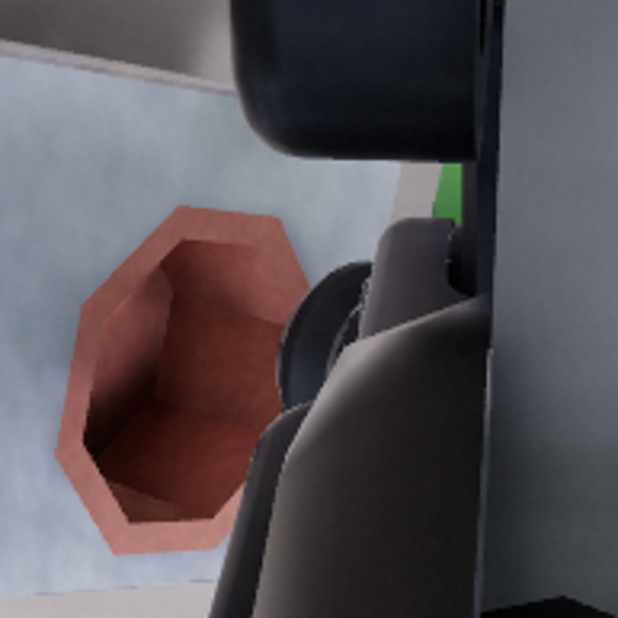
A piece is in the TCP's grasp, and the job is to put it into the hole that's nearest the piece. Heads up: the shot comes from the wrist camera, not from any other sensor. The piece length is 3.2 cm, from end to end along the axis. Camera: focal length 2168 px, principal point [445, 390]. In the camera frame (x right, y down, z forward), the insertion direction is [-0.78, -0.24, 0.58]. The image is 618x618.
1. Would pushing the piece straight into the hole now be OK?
Not yet. Swing the piece's rear end 4° away from the camera, pivoting on its leading end. Move the piece 6.2 mm down in the image and 3.4 mm toward the camera. Then guide it straight in.
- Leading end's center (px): [333, 352]
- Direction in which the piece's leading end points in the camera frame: [-0.73, -0.23, 0.64]
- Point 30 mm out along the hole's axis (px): [462, 471]
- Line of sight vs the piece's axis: 47°
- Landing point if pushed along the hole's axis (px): [243, 324]
